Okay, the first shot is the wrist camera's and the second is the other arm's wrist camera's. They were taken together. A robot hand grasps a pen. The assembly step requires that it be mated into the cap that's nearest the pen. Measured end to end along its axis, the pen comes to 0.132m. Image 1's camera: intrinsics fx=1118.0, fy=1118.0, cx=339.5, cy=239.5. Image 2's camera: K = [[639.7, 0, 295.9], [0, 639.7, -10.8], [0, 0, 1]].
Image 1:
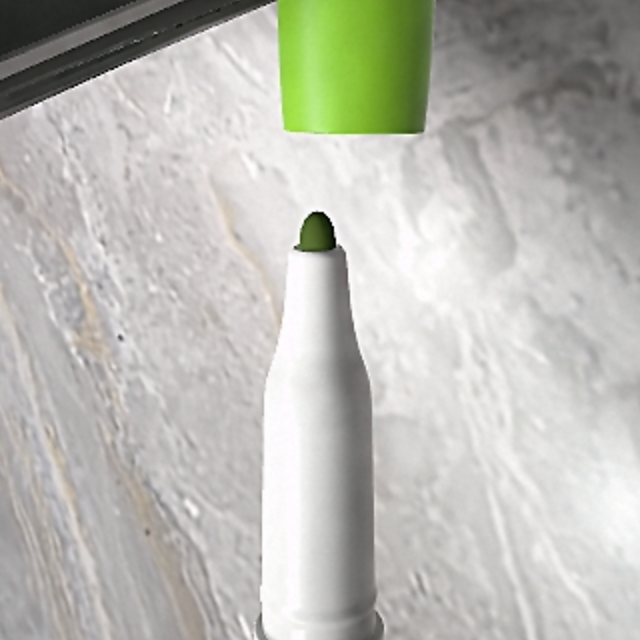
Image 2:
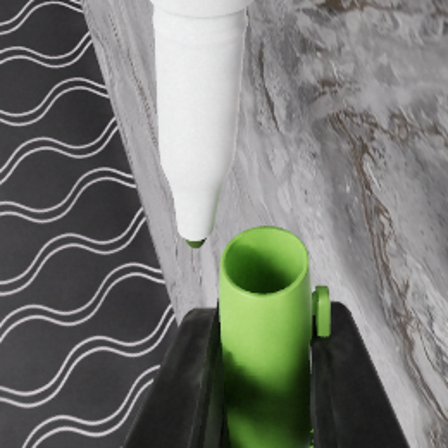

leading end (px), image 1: (317, 210)
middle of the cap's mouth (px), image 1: (354, 131)
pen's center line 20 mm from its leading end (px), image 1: (318, 474)
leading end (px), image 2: (195, 246)
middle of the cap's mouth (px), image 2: (264, 259)
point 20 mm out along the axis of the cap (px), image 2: (260, 128)
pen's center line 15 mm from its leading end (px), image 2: (197, 141)
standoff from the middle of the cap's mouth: 5.3 mm
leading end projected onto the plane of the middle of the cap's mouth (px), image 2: (198, 278)
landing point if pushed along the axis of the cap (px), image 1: (318, 134)
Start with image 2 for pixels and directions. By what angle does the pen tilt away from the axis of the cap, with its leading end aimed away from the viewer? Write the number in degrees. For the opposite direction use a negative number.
0
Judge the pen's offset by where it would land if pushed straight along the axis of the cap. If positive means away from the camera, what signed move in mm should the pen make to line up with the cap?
+1.6 mm
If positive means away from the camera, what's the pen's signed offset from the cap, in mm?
-1.6 mm
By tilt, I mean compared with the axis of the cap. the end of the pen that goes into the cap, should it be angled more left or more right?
right
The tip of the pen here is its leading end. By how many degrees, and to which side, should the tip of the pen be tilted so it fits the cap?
5° to the right
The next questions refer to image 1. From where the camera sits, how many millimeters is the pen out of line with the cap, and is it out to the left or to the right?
2.6 mm, to the left
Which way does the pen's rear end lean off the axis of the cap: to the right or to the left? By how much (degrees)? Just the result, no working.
1° right
